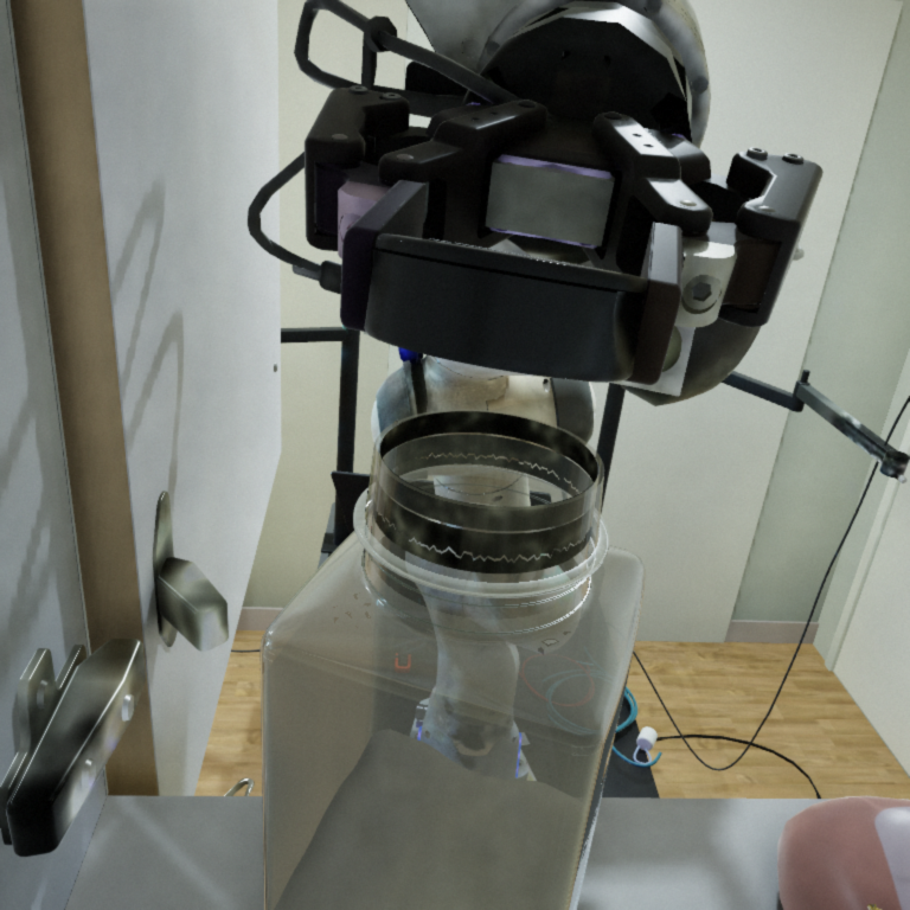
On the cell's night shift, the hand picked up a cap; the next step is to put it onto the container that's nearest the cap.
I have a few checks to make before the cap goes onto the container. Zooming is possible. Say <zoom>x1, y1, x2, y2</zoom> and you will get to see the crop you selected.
<zoom>220, 220, 720, 720</zoom>
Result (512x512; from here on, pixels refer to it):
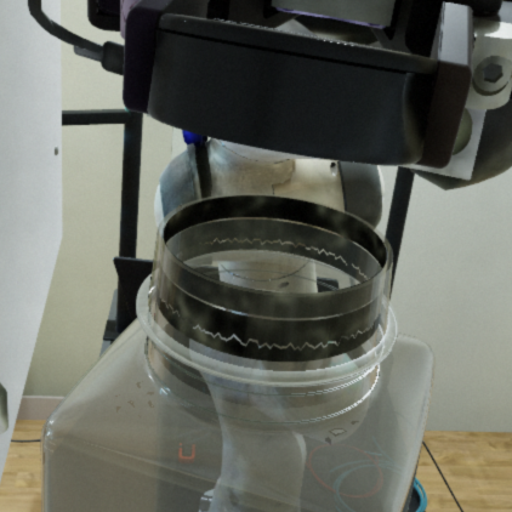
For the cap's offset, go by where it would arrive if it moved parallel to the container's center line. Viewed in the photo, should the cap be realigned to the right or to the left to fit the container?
Right
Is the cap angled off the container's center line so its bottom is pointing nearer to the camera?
yes
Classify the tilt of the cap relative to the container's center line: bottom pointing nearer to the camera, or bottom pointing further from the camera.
nearer
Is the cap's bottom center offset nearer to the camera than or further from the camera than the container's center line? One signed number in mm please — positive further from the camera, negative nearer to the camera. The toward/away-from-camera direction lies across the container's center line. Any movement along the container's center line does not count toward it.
+3.8
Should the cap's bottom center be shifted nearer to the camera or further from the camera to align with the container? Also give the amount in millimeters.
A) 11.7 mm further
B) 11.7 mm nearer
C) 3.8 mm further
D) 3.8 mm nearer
D
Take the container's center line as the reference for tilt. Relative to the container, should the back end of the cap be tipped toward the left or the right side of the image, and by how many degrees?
Toward the left side, 4 degrees
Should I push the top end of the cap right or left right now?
Left
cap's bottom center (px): (283, 134)
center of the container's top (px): (275, 238)
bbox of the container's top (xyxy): [155, 192, 393, 297]
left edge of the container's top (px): (157, 225)
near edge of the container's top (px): (268, 295)
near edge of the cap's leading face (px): (283, 153)
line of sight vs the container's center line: 65°
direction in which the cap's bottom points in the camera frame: [-0.16, 0.96, 0.24]
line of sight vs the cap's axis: 84°
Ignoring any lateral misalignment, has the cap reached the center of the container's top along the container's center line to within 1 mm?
no
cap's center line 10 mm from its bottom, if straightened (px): (289, 85)
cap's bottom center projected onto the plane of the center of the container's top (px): (272, 230)
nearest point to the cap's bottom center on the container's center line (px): (286, 141)
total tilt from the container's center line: 12°
